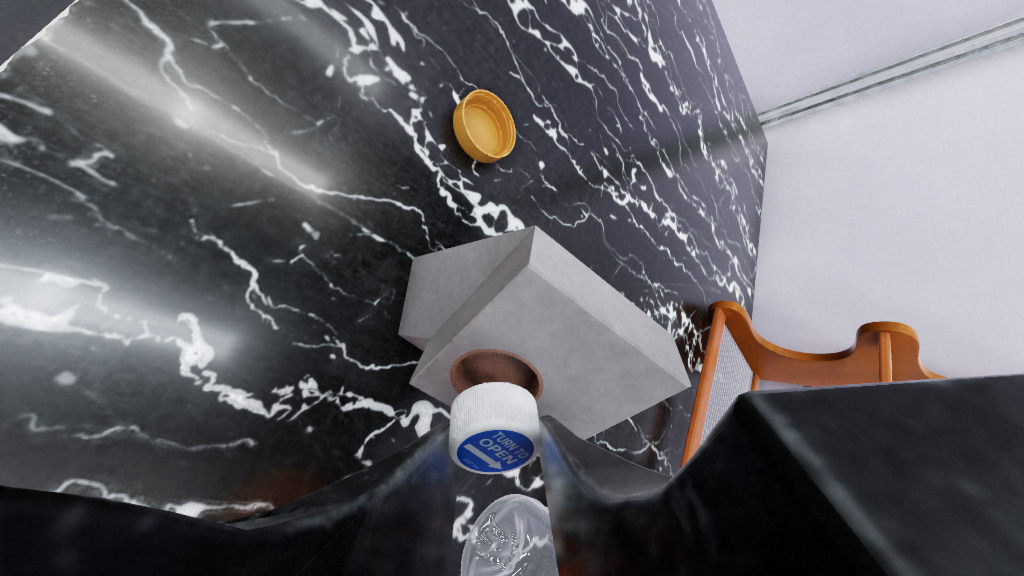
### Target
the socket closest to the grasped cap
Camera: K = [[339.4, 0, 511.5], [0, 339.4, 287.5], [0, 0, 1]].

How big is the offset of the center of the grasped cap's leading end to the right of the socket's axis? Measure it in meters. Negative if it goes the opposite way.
0.0012
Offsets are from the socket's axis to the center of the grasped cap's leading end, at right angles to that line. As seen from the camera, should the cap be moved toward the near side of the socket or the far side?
near
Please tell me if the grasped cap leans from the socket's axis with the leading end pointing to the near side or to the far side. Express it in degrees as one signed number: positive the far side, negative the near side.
2.4
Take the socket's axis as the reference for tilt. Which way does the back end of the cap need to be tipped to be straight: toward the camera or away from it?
The back end needs to be tipped away from the camera.
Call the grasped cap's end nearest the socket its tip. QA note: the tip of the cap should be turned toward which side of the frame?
Right
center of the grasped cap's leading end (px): (494, 409)
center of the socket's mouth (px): (496, 382)
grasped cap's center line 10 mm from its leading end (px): (495, 435)
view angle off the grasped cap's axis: 54.3 degrees
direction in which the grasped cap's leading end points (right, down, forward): [-0.08, -0.57, 0.82]
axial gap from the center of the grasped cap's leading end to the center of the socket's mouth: 0.0069 m
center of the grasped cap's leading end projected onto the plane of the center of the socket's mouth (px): (497, 393)
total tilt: 11.8 degrees
